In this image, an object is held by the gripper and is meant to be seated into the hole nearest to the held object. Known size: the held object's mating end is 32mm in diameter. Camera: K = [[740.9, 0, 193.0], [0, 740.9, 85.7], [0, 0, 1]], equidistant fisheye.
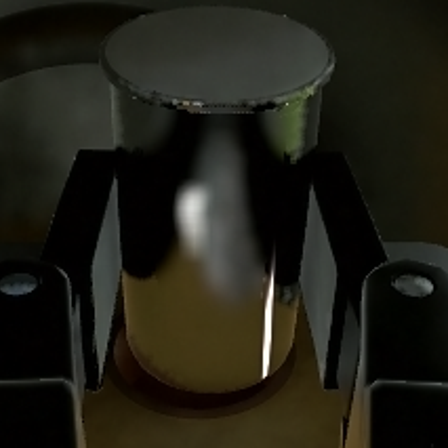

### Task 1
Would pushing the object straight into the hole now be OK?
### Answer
No. Swing the object's back end 4° to the far side, pivoting on its leading end. Move the object 2 mm left and 1 mm to the near side. Then slide it straight in.
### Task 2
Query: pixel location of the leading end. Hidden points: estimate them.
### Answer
(210, 332)
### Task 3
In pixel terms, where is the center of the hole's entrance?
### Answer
(199, 347)
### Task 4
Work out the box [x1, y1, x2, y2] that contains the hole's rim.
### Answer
[114, 294, 283, 409]
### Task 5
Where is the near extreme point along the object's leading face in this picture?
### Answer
(209, 396)
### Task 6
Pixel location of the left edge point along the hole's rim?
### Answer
(114, 345)
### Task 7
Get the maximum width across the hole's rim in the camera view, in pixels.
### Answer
169 px
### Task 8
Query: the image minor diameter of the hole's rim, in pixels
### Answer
114 px
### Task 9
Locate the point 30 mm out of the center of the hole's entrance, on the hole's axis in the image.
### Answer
(199, 221)
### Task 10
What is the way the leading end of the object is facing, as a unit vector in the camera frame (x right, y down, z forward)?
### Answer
[0.00, 0.89, 0.46]
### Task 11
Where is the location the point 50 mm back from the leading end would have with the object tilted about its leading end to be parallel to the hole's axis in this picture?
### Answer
(213, 95)
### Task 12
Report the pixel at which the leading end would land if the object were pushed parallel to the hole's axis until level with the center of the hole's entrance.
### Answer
(209, 345)
